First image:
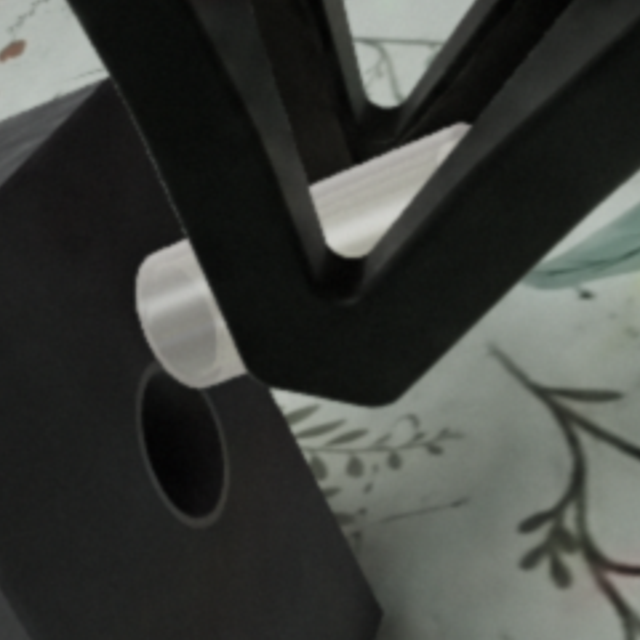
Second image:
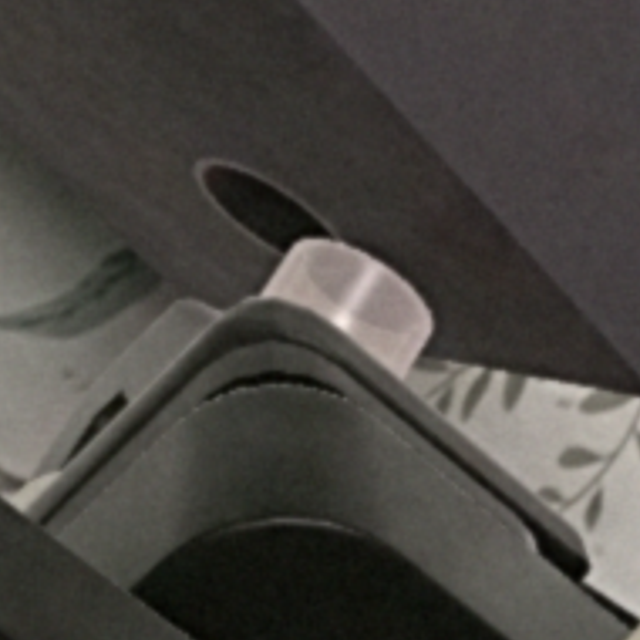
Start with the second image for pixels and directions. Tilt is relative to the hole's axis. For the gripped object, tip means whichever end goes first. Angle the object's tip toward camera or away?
toward
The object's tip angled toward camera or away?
away
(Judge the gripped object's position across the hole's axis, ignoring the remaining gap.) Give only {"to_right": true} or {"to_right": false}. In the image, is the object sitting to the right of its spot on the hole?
{"to_right": true}
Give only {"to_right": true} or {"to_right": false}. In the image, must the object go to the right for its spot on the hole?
{"to_right": false}
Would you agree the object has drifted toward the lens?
Yes
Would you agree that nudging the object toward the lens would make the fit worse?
Yes
